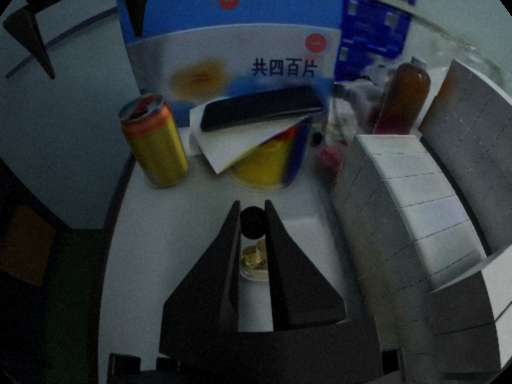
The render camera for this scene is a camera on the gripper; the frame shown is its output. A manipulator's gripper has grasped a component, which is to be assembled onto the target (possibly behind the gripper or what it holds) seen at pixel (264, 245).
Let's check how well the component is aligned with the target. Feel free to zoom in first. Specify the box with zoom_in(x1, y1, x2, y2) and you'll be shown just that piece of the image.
zoom_in(210, 180, 310, 280)
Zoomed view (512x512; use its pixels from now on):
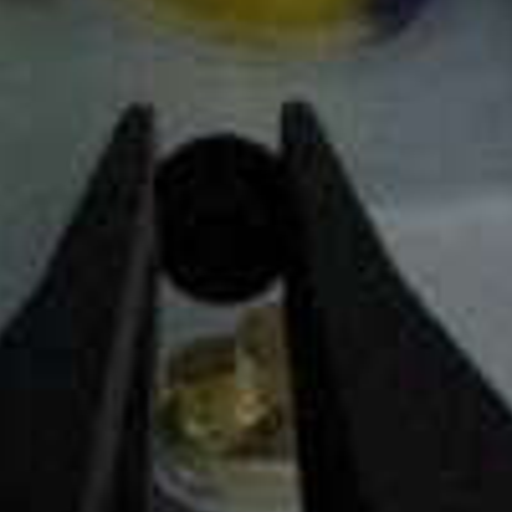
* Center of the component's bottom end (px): (223, 256)
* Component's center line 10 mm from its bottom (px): (222, 200)
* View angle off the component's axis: 39°
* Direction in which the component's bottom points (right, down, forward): [0.01, 0.75, 0.66]
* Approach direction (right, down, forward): [0.02, 0.59, 0.80]
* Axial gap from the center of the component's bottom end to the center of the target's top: 30.3 mm
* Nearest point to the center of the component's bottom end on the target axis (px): (282, 239)
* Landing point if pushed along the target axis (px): (229, 350)
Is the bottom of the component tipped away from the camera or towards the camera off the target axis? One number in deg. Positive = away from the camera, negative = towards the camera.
-12
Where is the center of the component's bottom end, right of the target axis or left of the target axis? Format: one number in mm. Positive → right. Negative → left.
-6.9
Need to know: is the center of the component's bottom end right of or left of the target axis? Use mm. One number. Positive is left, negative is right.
6.9
